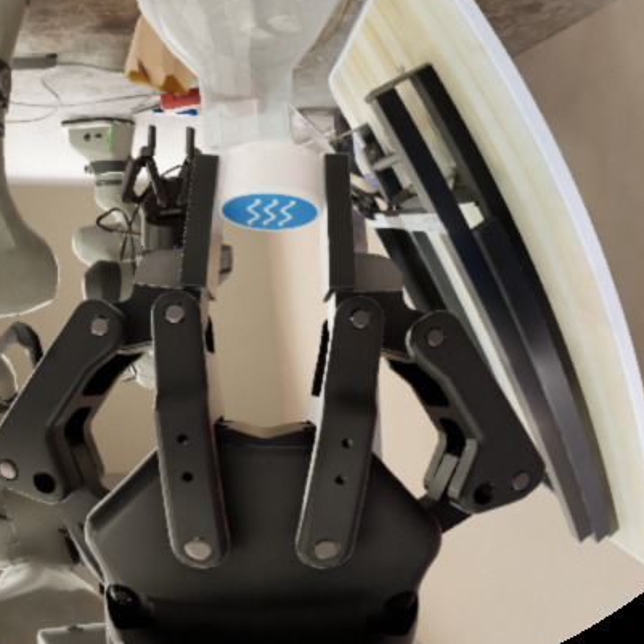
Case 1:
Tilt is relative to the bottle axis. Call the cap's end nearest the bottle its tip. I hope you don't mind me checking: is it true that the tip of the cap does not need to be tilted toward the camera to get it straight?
No
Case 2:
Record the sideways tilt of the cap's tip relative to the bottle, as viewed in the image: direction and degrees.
Right, 6.6°
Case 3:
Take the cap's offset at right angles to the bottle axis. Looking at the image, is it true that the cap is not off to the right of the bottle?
No
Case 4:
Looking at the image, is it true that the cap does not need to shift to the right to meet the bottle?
Yes
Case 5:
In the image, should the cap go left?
Yes
